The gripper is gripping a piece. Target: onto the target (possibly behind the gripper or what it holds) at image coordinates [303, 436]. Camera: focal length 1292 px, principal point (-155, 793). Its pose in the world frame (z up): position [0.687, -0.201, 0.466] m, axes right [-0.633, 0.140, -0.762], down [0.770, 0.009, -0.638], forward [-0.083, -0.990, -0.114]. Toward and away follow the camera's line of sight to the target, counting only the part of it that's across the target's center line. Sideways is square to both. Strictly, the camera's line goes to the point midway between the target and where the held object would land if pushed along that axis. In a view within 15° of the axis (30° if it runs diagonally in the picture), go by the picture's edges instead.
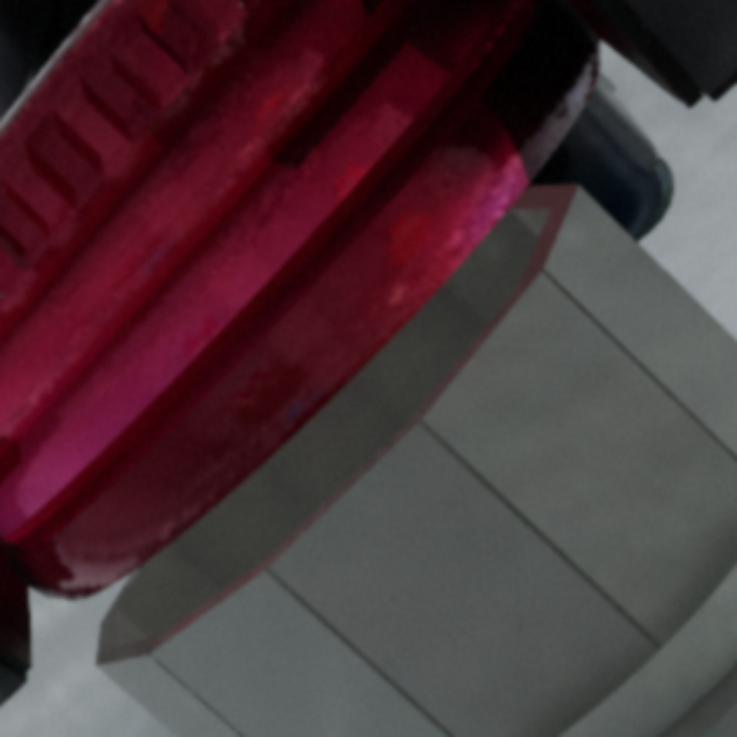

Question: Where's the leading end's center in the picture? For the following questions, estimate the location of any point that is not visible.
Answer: (299, 359)
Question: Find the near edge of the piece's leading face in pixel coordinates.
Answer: (347, 393)
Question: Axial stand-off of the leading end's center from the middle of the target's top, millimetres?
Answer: 2.6 mm
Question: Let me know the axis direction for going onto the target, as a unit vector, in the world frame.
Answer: [0.00, 0.00, -1.00]
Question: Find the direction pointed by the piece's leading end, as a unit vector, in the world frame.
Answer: [0.03, 0.01, -1.00]
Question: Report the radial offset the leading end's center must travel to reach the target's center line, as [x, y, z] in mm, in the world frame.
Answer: [3.8, 1.2, 0.0]
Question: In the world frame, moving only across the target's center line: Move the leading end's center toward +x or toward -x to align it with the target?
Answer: +x
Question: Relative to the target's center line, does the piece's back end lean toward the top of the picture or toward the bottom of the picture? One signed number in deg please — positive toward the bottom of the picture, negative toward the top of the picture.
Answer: -1
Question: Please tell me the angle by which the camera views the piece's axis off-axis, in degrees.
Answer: 83°
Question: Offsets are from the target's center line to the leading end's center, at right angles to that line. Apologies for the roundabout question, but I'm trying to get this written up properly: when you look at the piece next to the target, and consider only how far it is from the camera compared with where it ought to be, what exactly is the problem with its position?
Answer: It's too far from the camera
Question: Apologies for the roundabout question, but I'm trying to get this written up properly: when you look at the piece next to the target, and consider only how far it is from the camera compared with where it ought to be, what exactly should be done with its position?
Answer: Move it closer to the camera
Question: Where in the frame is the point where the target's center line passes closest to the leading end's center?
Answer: (268, 404)
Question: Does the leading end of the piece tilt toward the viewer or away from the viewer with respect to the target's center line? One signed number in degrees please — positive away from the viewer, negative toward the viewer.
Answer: -1
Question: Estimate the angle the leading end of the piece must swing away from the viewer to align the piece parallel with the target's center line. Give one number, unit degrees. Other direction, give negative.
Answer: 1
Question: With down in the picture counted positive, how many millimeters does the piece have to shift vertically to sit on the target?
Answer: 2.7 mm
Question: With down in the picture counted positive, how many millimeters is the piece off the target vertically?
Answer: -2.7 mm
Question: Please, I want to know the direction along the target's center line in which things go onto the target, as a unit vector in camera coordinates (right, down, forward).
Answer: [0.76, 0.64, 0.11]
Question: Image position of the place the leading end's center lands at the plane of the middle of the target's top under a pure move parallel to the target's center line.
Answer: (333, 391)
